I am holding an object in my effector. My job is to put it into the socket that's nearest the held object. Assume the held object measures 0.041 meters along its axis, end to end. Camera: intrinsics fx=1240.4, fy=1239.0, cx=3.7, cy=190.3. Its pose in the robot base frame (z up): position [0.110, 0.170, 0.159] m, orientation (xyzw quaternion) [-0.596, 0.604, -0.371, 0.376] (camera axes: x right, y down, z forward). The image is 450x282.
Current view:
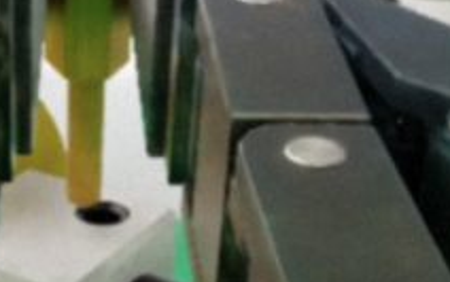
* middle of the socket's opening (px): [102, 213]
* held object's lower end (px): [83, 200]
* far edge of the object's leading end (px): [83, 189]
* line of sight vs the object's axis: 53 degrees
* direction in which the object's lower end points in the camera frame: [0.02, 0.80, 0.60]
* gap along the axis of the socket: 3.4 mm
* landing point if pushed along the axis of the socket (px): [83, 221]

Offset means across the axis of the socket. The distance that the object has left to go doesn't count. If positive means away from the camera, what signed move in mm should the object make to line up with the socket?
+2.7 mm

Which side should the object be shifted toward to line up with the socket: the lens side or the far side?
the far side

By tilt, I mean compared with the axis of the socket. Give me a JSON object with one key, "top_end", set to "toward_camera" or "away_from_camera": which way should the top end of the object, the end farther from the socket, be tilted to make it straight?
{"top_end": "away_from_camera"}

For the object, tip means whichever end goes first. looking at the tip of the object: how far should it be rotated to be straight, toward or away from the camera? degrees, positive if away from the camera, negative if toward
-11°

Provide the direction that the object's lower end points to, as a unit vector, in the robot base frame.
[0.19, -0.01, -0.98]

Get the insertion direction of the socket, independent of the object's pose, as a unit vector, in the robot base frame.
[0.00, 0.00, -1.00]

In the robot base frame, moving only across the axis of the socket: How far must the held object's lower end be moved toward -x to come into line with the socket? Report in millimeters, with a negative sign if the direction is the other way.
-2.5

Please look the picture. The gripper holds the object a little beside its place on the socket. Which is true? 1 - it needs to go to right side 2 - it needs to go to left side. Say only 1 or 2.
1

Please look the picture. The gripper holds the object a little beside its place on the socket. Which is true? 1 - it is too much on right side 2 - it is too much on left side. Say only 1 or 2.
2

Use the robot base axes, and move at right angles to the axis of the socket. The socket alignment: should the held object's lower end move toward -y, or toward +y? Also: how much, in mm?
-y, 2.9 mm

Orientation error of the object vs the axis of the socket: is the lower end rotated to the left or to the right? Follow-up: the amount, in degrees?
0 degrees
